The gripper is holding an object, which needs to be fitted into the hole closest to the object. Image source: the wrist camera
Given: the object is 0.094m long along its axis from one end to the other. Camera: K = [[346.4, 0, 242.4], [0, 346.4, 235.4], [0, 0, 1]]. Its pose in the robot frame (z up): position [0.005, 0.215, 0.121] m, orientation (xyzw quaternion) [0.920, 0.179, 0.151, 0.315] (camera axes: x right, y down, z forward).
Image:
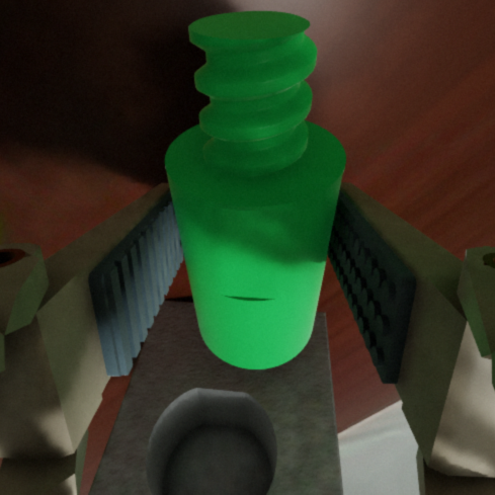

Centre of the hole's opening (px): (212, 447)
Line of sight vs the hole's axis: 19 degrees
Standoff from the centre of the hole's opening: 34.8 mm
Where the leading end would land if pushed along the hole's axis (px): (254, 364)
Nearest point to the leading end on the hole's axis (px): (203, 403)
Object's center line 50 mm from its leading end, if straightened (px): (257, 201)
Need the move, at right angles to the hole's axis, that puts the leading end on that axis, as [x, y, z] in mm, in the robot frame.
[-19.2, -9.5, 29.2]
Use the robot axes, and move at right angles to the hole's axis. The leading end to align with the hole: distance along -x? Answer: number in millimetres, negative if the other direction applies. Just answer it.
19.2
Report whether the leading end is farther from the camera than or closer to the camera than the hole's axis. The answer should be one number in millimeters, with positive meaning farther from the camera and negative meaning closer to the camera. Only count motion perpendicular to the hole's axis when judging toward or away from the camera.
31.0
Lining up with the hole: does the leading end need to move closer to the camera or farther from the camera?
Closer
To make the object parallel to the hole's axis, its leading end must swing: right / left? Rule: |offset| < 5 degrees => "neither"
neither
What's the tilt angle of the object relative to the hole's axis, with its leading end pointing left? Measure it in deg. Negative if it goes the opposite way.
-1
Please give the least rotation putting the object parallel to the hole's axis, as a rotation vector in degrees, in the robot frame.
[-3, -1, -1]
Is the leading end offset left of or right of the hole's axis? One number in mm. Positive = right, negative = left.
18.7
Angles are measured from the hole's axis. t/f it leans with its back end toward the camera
true
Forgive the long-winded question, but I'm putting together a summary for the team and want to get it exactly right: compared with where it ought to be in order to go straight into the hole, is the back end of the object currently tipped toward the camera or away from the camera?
Toward
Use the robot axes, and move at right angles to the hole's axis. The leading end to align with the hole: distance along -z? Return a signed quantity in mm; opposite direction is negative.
-29.2
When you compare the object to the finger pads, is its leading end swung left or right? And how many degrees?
0 degrees
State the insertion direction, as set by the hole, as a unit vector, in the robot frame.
[0.44, -0.90, 0.00]
